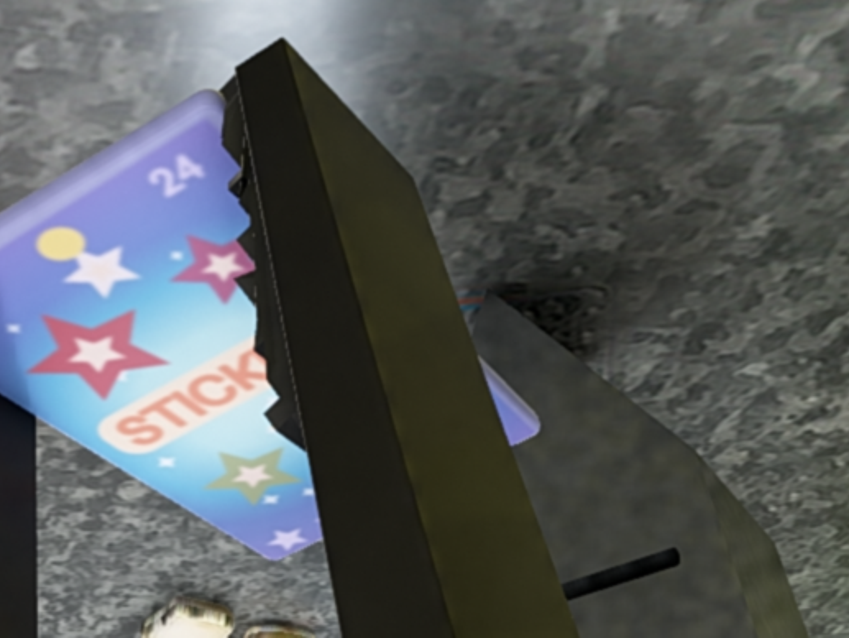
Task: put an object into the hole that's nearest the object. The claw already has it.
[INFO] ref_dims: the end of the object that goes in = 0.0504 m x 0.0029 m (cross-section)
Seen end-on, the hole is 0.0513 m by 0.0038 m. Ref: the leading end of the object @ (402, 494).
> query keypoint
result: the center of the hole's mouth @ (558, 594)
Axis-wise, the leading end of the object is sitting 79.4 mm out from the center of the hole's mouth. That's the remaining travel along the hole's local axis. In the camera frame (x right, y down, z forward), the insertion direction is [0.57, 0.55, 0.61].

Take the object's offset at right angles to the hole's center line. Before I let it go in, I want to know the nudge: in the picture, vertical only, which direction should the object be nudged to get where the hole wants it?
Up
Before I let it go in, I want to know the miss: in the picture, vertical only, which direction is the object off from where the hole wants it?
Down
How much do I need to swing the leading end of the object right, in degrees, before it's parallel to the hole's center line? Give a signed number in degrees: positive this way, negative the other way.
-1
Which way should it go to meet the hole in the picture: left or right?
Left
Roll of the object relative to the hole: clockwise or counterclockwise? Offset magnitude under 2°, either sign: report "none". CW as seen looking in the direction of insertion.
counterclockwise
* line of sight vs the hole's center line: 30°
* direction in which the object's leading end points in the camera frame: [0.58, 0.54, 0.61]
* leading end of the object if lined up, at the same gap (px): (355, 428)
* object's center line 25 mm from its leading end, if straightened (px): (316, 426)
